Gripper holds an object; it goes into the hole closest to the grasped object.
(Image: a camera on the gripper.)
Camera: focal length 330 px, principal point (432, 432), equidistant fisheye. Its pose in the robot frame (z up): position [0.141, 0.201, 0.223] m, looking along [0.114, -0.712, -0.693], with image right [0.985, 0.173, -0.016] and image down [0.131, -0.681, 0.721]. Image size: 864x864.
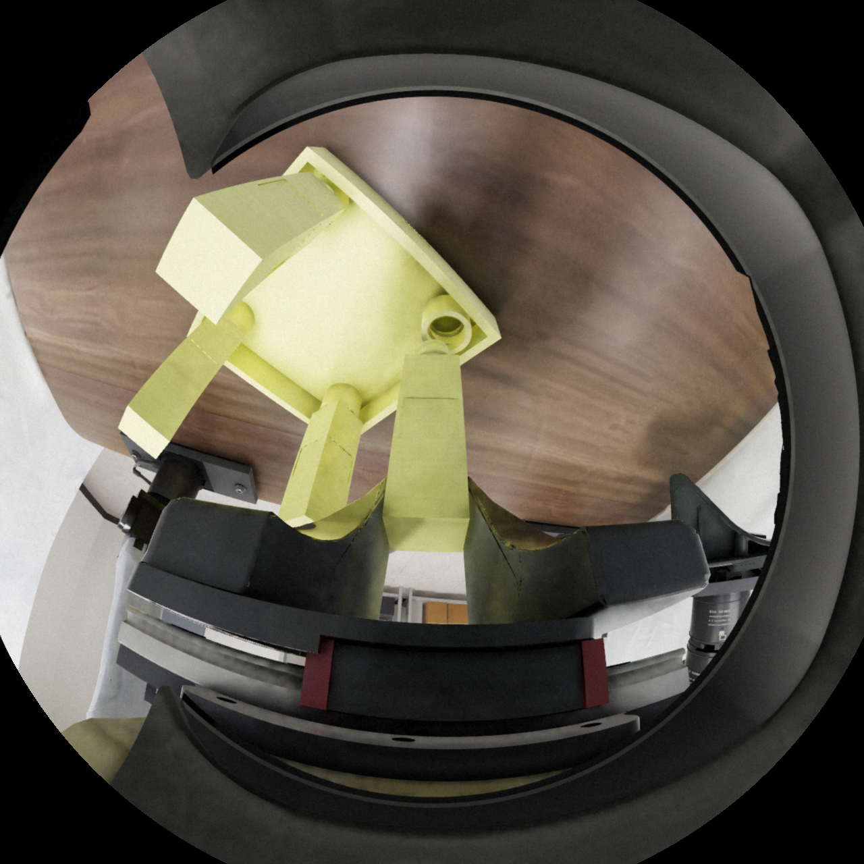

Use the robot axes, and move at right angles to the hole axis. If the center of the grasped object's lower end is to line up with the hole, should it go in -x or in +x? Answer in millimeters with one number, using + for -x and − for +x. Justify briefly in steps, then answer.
Move right ≈ 8.4 mm, along [0.98, 0.19, 0.00]
Move away from the camera ≈ -11.4 mm, along [0.19, -0.98, 0.00]
x: 8.4 × 0.98 + -11.4 × 0.19 = 6.1 mm
So: -6.1

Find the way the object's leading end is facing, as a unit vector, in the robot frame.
[0.01, 0.00, -1.00]

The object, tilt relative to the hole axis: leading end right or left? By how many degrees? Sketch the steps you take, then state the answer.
Leading end at (433, 352)
50 mm back along its center line: (431, 404)
If it were straight, that would be at (432, 403)
The difference has a component of 0.7 px left
At about 1.93 px/mm, that's 0.7 / 1.93 = 0.4 mm
Its back end leans asin(0.4 / 50) = 0° that way
So: 0 degrees

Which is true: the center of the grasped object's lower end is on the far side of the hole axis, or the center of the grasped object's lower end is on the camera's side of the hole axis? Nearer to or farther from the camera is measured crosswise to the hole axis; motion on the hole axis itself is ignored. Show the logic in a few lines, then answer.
Leading end at (433, 352), hole at (446, 333)
Gap along the axis ≈ 4.1 mm
Pushed straight in, it lands at (433, 348)
Its miss has a component of 15.3 px away from the camera
Scale that way ≈ 1.34 px/mm
Offset = 15.3 / 1.34 = 11.4 mm
So: Far side

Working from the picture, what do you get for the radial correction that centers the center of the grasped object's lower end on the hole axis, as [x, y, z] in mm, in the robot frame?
[6.1, 12.8, 0.0]
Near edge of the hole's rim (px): (446, 315)
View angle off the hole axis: 29 degrees
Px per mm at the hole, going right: 1.6
